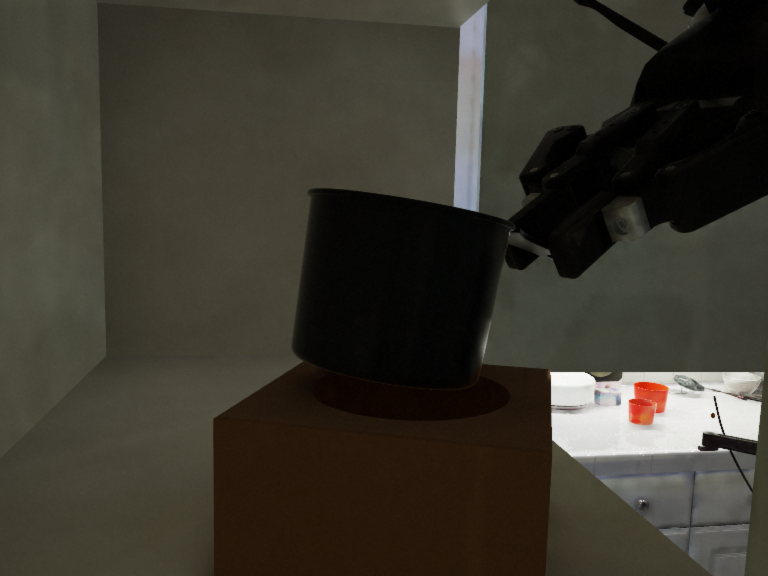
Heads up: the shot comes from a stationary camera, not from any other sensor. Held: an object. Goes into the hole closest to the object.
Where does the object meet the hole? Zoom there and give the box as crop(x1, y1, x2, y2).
crop(110, 10, 540, 440)
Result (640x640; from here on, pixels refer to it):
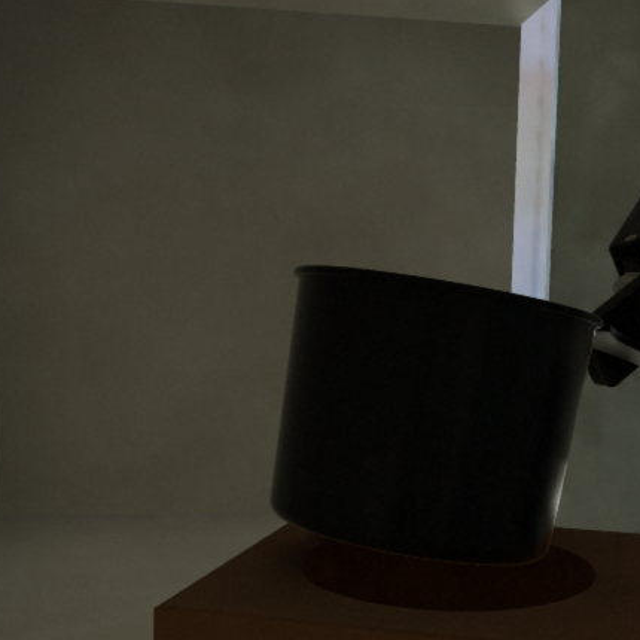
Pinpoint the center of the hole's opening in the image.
x=446, y=564
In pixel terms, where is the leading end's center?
x=407, y=533
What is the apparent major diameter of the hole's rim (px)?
298
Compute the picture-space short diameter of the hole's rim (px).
81
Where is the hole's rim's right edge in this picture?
x=594, y=569
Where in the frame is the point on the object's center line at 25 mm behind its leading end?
x=424, y=436
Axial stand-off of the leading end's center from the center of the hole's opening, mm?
7.1 mm
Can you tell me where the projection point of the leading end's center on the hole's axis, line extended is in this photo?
x=447, y=537
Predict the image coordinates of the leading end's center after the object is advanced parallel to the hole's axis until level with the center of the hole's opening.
x=406, y=561
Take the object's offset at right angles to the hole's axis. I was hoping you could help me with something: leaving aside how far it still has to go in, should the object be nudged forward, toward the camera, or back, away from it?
forward
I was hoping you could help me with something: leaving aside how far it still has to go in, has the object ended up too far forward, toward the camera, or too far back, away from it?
back
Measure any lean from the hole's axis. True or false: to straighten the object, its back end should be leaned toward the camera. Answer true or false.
true
